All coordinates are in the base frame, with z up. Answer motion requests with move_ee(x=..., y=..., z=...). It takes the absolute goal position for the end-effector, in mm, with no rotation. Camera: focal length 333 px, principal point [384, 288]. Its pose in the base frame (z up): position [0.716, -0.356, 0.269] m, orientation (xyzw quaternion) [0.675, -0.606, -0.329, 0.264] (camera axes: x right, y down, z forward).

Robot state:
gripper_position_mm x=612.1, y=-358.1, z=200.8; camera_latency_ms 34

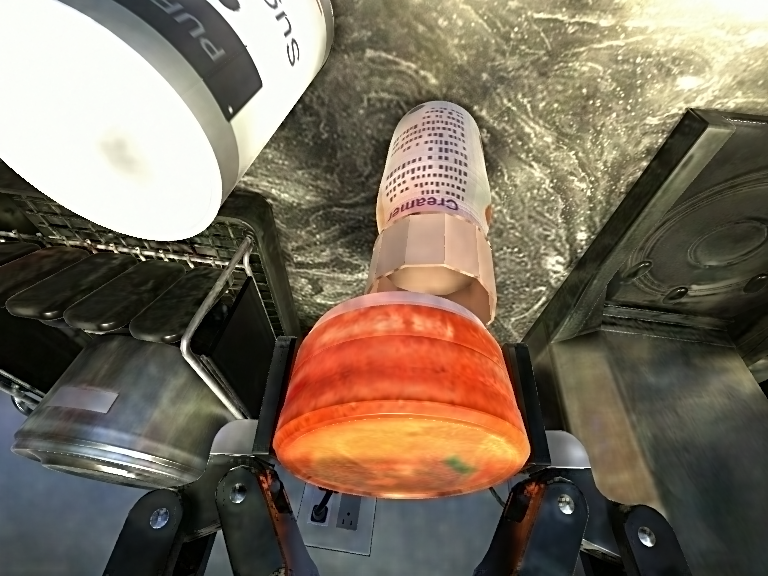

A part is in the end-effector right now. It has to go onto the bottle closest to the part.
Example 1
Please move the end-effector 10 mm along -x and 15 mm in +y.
move_ee(x=602.1, y=-343.1, z=200.8)

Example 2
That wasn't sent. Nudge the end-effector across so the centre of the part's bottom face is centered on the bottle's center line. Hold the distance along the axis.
move_ee(x=589.9, y=-371.0, z=200.8)
